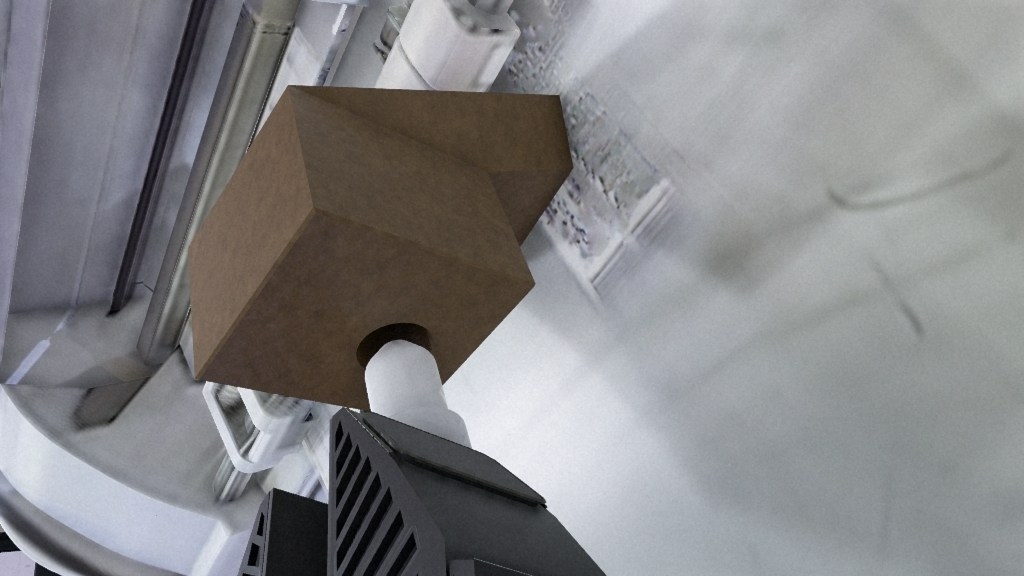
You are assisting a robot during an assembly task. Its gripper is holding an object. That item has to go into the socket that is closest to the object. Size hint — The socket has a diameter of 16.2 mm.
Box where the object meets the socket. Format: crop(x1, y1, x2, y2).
crop(250, 210, 490, 450)
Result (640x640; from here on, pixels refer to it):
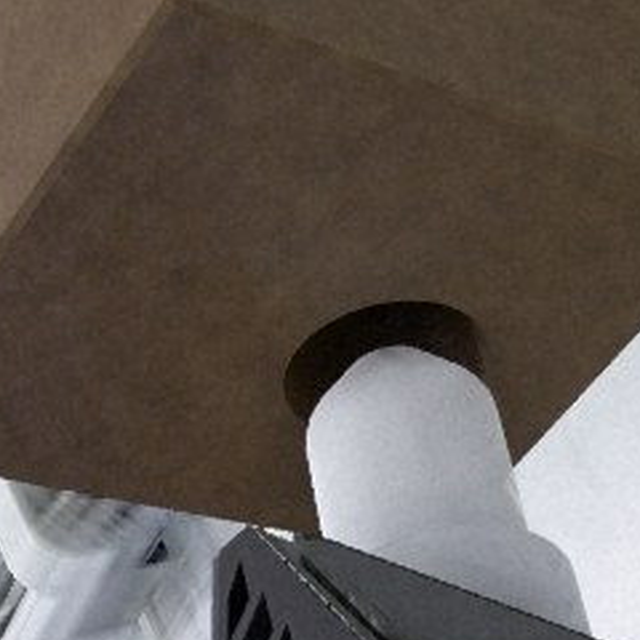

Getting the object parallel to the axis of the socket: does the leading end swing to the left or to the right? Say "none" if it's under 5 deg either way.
none

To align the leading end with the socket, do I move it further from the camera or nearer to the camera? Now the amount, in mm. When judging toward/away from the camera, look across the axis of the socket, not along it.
Further, 6.6 mm

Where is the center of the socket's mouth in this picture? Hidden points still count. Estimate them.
(387, 370)

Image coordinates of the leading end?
(389, 372)

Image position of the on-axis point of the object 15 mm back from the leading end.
(425, 532)

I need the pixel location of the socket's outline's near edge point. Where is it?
(370, 305)

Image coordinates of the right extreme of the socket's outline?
(488, 343)

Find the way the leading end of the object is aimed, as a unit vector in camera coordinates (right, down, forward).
[-0.26, -0.70, 0.66]

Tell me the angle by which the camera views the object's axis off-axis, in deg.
50 deg

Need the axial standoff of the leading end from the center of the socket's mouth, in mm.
5.5 mm

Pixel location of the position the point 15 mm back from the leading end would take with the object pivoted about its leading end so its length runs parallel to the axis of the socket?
(431, 534)

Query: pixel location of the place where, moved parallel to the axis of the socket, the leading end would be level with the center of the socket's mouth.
(375, 317)

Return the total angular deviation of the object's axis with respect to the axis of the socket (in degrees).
2 deg
